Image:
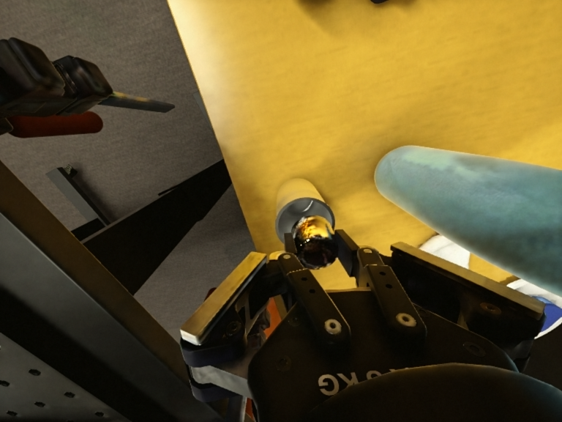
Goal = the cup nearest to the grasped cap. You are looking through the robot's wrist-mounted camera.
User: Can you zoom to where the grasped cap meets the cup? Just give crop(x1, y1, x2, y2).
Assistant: crop(240, 140, 370, 270)
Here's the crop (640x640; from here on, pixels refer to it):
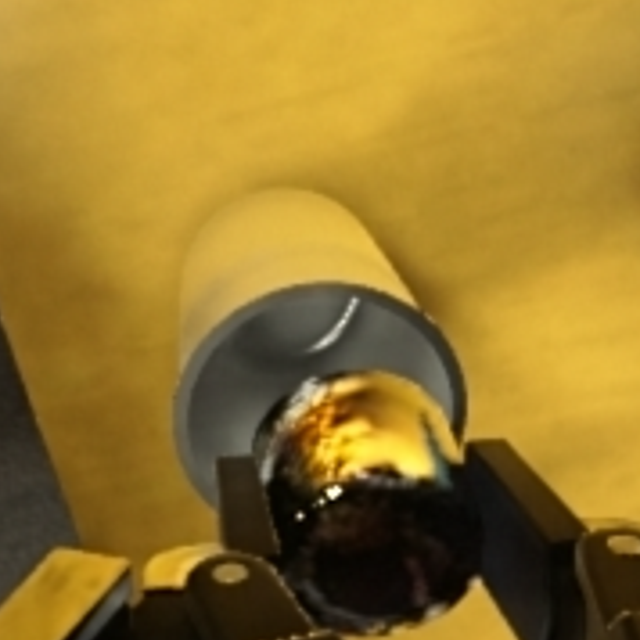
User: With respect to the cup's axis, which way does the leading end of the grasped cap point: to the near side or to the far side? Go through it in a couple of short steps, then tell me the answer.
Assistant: Leading end at x=349, y=449
30 mm back along its center line: x=374, y=562
If it were straight, that would be at x=379, y=540
The difference has a component of 21.4 px to the far side
At about 5.09 px/mm, that's 21.4 / 5.09 = 4.2 mm
Its tail end leans asin(4.2 / 30) = 8° that way, so its leading end points to the near side
Answer: near side
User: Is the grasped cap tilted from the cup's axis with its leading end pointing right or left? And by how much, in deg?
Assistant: right, 3°
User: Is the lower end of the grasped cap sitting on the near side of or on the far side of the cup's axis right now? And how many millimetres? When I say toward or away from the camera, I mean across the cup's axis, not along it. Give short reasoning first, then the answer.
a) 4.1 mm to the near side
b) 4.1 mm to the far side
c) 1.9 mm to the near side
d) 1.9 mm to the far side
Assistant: Leading end at x=349, y=449, cup at x=319, y=418
Gap along the axis ≈ 7.7 mm
Pushed straight in, it lands at x=343, y=430
Its miss has a component of 18.4 px to the far side
Scale that way ≈ 4.48 px/mm
Offset = 18.4 / 4.48 = 4.1 mm
Answer: b
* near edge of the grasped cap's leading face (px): x=324, y=371
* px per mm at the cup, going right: 5.1
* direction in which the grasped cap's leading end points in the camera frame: [-0.01, -0.53, 0.85]
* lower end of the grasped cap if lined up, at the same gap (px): x=324, y=437
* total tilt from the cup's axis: 9°
